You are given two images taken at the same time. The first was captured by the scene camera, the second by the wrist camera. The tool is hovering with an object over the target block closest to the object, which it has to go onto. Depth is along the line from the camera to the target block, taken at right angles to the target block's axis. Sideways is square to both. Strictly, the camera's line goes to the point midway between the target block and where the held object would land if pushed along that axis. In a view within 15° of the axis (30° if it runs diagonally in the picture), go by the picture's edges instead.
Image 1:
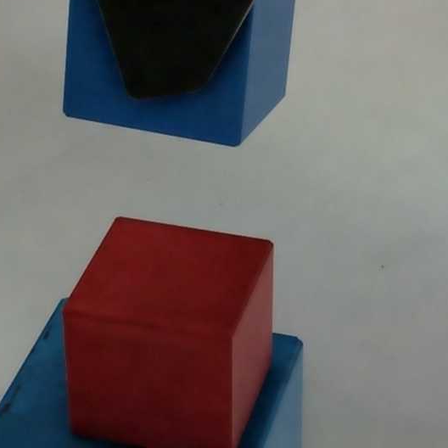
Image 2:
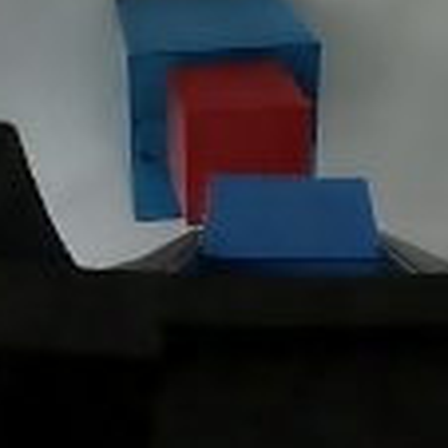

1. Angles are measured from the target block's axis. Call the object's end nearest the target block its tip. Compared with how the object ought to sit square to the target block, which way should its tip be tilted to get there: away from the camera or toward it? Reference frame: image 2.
Toward it

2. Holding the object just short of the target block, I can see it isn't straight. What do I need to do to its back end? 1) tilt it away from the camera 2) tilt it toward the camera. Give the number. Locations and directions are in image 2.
1

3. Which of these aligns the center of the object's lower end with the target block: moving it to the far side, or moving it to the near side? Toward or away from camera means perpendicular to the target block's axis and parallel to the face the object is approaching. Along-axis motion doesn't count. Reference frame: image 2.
Far side

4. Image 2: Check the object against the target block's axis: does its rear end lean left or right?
Left

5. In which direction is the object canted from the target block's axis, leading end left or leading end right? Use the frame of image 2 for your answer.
Right

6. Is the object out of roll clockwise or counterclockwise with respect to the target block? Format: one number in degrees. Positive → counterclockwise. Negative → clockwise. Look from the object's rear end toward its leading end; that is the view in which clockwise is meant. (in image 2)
-0.7

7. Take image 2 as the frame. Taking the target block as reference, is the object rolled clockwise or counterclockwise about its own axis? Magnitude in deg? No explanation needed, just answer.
0.7 deg clockwise
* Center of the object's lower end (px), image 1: (177, 107)
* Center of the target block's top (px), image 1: (170, 272)
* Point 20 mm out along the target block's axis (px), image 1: (167, 176)
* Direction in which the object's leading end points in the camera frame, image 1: [-0.11, 0.94, 0.31]
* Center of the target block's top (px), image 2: (248, 168)
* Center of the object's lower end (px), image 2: (285, 240)
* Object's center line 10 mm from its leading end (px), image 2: (286, 268)
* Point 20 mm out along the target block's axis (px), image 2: (269, 213)
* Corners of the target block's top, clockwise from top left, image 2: (184, 113), (312, 103), (307, 216), (186, 229)
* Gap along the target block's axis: 33.7 mm
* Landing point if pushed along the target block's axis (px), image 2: (247, 160)
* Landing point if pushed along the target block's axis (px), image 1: (182, 273)

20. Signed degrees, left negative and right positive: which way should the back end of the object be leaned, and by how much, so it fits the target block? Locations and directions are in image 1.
-6.0°

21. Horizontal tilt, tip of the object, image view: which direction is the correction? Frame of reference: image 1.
Right
